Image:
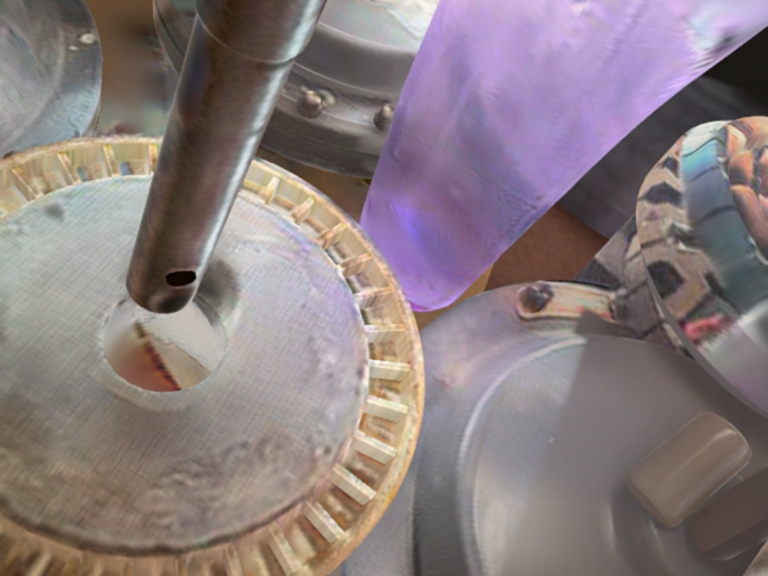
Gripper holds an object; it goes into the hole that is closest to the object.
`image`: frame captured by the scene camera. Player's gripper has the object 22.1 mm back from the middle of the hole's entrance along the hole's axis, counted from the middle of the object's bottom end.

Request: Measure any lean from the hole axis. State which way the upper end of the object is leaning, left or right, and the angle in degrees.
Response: Right, 7 degrees

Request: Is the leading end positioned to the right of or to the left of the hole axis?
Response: Left
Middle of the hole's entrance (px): (165, 337)
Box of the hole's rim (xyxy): [102, 287, 226, 391]
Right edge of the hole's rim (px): (226, 341)
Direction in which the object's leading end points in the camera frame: [-0.41, 0.51, 0.76]
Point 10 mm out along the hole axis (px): (168, 315)
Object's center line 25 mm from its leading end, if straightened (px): (168, 209)
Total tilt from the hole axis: 7 degrees
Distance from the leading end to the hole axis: 2.0 mm
